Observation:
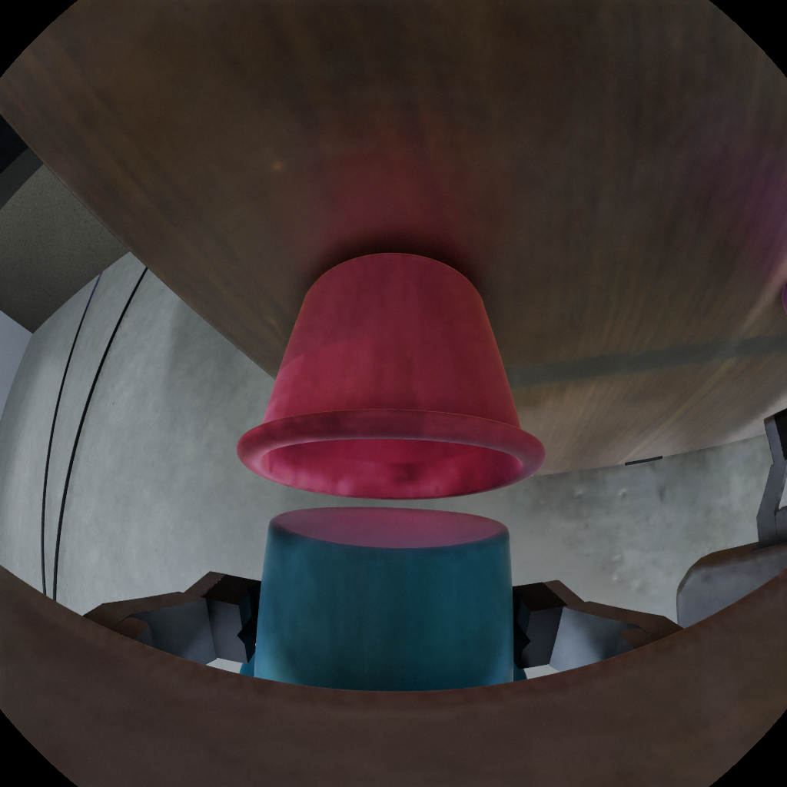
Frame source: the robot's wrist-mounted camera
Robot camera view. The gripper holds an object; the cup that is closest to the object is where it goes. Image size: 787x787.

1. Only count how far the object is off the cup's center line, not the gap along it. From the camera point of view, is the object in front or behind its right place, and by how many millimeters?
Behind, 4.7 mm
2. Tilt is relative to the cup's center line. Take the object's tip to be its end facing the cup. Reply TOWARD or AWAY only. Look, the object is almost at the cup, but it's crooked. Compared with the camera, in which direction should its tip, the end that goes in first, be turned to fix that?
AWAY
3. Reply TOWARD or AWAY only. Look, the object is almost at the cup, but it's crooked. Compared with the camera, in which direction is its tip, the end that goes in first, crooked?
TOWARD
